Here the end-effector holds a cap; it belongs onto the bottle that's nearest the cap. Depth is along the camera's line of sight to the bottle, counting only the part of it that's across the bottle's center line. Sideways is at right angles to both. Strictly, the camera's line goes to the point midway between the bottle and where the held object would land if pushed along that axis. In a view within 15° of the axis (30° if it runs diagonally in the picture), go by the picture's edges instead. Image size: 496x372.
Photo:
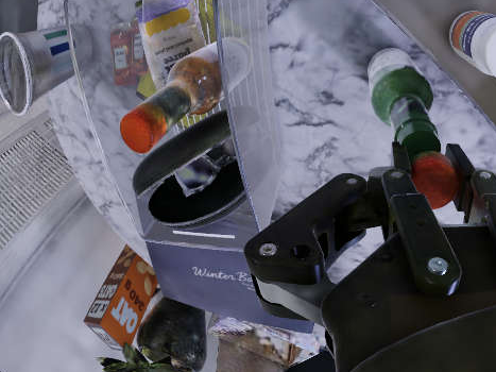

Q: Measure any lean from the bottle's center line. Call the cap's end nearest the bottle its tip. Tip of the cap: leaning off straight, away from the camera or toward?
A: Away

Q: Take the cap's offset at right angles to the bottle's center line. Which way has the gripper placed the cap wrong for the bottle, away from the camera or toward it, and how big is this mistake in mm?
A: Away from the camera, 9 mm.
